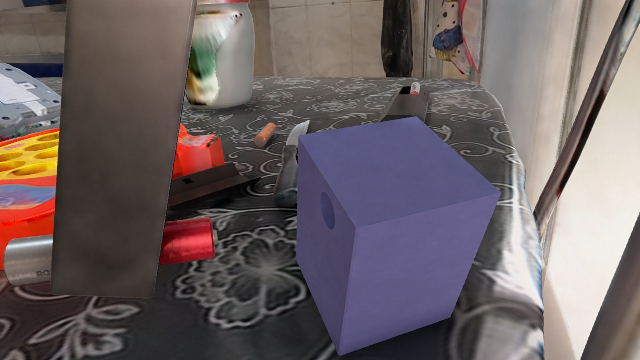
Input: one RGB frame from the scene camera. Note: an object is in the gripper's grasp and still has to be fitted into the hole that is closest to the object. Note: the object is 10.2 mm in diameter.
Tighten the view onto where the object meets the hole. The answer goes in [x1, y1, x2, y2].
[100, 90, 360, 350]
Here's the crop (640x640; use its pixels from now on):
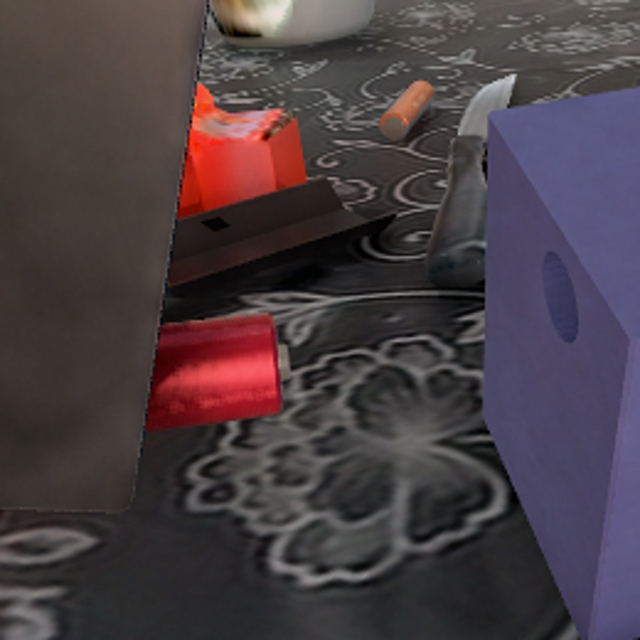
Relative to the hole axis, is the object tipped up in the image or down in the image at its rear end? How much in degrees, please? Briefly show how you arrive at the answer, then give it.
Leading end at [288, 361]
10 mm back along its center line: [185, 374]
If it were straight, that would be at [186, 384]
The difference has a component of 10.4 px up in the image
At about 10.19 px/mm, that's 10.4 / 10.19 = 1.0 mm
Its rear end leans asin(1.0 / 10) = 6° that way, so its leading end points down in the image
Answer: up, 6 deg
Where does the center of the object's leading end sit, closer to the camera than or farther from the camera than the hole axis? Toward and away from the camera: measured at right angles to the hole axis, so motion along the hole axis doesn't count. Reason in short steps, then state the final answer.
Leading end at [288, 361], hole at [559, 297]
Gap along the axis ≈ 31.3 mm
Pushed straight in, it lands at [573, 296]
Its miss has a component of 13.6 px closer to the camera
Scale that way ≈ 2.83 px/mm
Offset = 13.6 / 2.83 = 4.8 mm
Answer: closer
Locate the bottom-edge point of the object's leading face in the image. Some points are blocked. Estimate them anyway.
[293, 412]
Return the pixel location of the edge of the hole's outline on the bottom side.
[570, 343]
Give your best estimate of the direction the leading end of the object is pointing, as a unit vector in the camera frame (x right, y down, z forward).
[0.96, -0.09, 0.27]
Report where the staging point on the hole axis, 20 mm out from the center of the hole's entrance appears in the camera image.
[390, 335]
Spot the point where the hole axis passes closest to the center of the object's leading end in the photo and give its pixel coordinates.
[285, 359]
